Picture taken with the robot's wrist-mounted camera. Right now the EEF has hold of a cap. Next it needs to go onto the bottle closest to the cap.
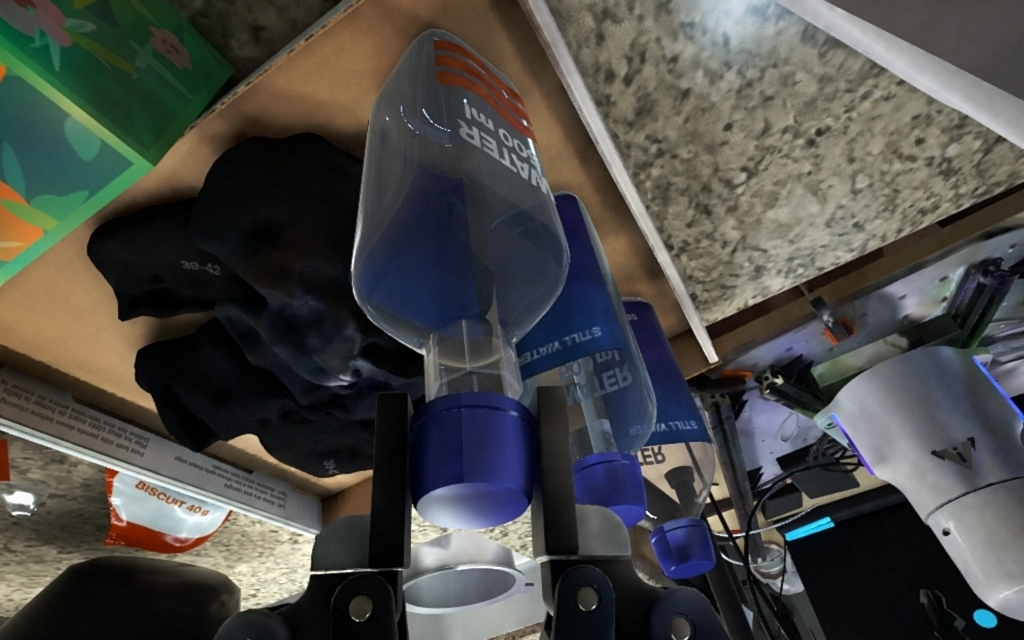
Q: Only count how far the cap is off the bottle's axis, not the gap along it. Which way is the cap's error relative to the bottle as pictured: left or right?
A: Left
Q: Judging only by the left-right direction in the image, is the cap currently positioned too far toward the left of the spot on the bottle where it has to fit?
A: Yes
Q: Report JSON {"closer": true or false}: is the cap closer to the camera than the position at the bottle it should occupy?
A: {"closer": true}
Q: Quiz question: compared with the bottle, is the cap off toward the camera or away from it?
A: Toward it
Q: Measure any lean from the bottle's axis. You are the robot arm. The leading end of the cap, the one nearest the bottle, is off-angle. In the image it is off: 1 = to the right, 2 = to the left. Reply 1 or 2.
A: 1
